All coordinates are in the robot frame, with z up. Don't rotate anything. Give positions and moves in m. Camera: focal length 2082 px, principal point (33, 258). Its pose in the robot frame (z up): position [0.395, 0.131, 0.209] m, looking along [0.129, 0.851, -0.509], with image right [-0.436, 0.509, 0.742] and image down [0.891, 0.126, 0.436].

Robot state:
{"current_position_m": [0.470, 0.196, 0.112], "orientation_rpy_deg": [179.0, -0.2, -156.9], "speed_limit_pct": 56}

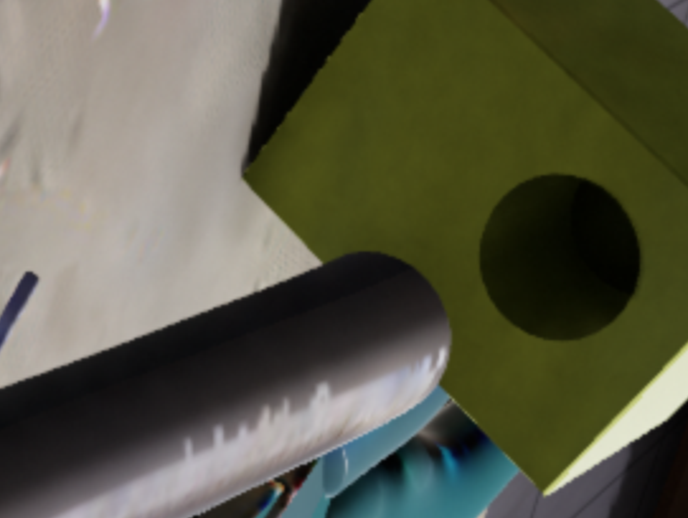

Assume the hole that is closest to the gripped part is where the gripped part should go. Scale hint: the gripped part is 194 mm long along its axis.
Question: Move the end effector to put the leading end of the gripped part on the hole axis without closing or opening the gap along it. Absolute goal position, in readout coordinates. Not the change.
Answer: [0.467, 0.195, 0.116]
